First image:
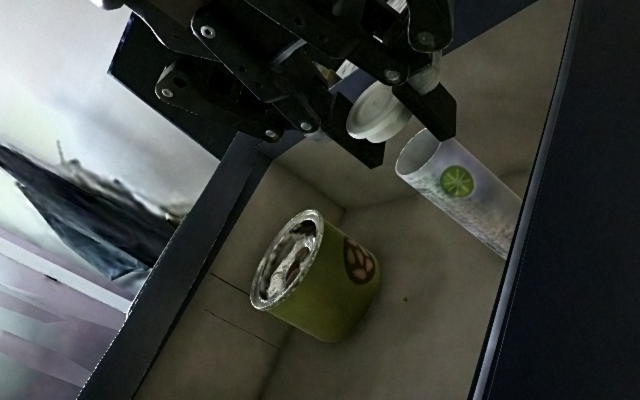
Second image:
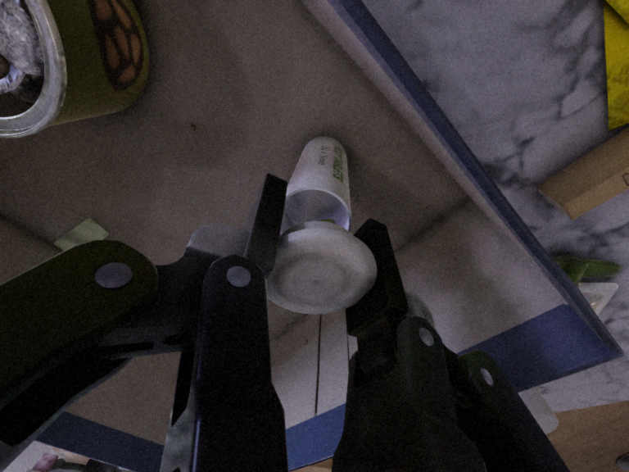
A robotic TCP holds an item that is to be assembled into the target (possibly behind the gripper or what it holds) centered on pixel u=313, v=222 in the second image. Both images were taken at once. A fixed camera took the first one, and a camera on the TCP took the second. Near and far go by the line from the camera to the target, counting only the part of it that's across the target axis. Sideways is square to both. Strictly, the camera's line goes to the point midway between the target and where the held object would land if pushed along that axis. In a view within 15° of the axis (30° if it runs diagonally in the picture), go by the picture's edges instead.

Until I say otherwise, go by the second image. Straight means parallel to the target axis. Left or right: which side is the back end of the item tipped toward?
Right
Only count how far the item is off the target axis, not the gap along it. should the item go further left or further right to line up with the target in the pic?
further left
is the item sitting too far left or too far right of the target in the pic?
too far right
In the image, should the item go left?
Yes
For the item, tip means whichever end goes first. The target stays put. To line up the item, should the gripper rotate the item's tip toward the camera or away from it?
Rotate the tip 7° away from the camera.
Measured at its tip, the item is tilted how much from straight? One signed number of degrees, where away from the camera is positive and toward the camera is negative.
-7°
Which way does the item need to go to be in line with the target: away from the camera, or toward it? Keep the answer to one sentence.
It needs to go away from the camera.
